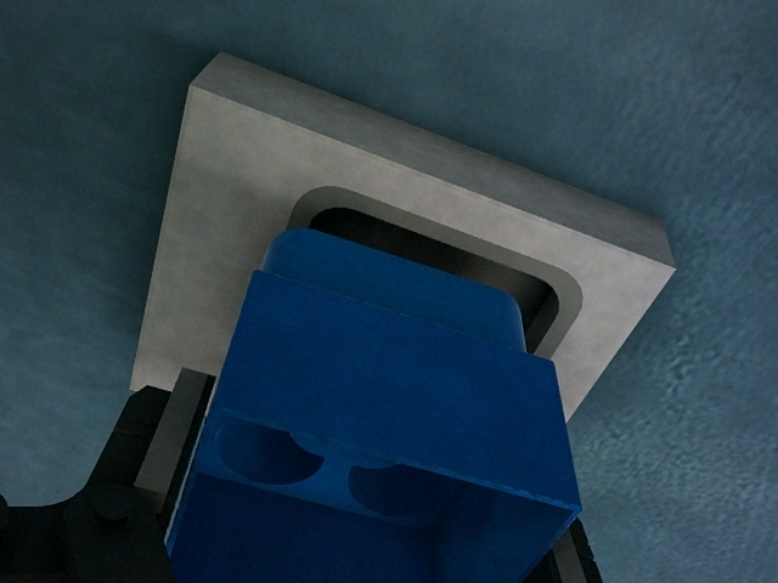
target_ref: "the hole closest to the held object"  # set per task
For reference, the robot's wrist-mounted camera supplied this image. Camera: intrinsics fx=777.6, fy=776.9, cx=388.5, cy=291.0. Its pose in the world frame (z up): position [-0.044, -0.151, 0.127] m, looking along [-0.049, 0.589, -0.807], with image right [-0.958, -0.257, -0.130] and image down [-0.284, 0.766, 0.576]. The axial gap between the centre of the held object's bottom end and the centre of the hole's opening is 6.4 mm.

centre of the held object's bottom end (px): (365, 353)
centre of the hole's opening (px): (401, 341)
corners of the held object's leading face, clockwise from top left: (277, 216), (533, 299), (434, 462), (217, 402)
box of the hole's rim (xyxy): [254, 195, 573, 457]
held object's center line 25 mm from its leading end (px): (357, 432)
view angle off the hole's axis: 40°
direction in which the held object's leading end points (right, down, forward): [0.04, -0.60, 0.80]
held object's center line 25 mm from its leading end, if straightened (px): (347, 429)
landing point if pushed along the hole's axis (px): (369, 337)
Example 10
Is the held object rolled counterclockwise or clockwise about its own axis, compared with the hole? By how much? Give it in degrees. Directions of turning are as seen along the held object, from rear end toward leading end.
1° clockwise
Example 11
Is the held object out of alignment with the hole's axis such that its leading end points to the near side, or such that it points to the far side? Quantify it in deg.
1° to the near side
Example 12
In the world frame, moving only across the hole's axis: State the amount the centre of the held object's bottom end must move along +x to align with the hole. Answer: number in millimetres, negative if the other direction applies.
-8
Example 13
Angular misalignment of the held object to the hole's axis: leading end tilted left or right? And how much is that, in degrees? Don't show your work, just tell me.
5° left
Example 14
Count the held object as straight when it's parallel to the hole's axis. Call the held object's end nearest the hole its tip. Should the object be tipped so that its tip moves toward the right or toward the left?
Its tip should move toward the right.
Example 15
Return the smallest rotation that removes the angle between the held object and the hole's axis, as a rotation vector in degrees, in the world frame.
[0, 5, 0]
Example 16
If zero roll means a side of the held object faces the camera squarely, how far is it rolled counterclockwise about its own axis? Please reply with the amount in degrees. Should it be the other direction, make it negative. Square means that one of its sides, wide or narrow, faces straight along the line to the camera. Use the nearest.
-15
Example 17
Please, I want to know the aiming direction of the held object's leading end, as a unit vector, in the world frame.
[0.09, 0.00, -1.00]
